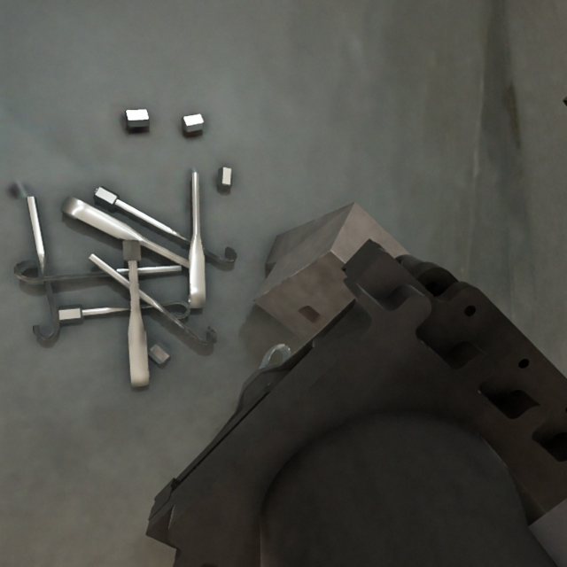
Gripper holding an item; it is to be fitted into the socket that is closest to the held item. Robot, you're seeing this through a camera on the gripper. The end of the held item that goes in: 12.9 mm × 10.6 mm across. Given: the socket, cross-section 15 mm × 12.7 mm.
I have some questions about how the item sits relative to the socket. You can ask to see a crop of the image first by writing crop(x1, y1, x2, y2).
crop(260, 270, 360, 370)
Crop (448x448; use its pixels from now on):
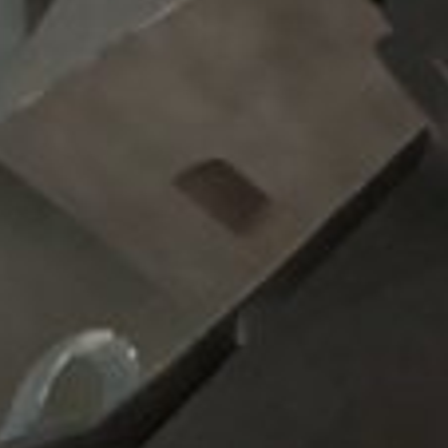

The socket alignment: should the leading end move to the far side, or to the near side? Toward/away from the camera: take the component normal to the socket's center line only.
Near side

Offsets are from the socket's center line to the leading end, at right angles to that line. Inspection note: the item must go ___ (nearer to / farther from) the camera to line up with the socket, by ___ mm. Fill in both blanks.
Nearer to, 3 mm

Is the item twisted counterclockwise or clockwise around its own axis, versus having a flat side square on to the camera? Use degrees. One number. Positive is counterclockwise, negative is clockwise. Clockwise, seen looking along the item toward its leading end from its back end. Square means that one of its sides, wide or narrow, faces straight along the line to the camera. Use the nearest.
-12

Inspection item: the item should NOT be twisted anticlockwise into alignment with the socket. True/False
True

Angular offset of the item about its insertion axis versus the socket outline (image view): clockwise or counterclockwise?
counterclockwise
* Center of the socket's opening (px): (231, 199)
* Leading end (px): (107, 340)
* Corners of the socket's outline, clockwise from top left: (165, 178), (216, 153), (299, 220), (244, 242)
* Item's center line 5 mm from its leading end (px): (90, 373)
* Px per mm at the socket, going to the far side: 3.8
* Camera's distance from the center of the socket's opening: 20.8 cm
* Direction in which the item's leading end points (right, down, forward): [0.43, -0.75, 0.50]
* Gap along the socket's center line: 25 mm
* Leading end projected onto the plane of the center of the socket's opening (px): (184, 189)
